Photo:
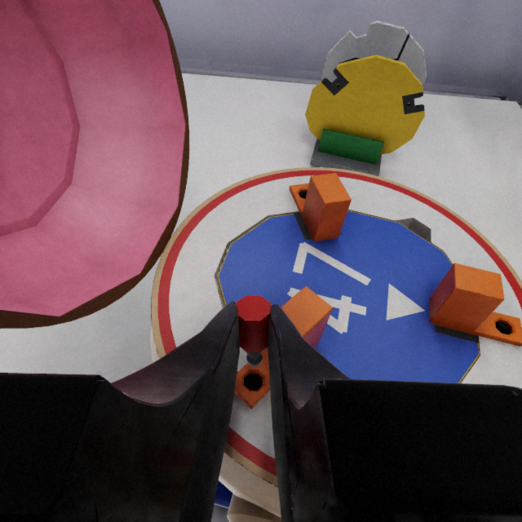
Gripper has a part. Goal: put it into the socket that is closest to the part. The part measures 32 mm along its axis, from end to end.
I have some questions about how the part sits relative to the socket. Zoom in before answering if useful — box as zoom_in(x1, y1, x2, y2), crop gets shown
zoom_in(190, 280, 320, 410)
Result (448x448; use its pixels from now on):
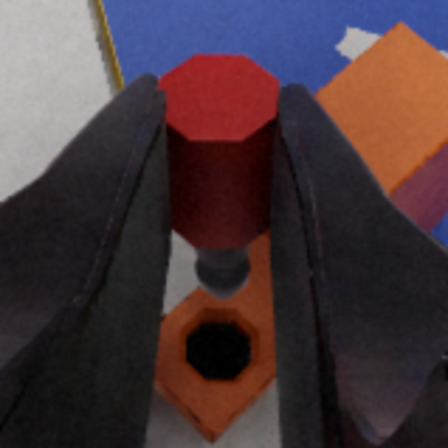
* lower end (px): (223, 292)
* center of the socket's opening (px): (219, 345)
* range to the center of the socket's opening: 17.7 cm
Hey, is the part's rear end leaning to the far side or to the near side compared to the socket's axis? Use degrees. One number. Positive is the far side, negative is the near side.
11
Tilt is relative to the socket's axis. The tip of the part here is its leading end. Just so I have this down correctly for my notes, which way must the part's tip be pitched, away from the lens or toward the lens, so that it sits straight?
Away
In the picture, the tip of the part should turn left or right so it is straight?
left
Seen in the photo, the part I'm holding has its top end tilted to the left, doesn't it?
Yes
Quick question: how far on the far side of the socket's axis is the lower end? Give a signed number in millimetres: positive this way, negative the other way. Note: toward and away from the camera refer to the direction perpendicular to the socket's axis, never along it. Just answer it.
2
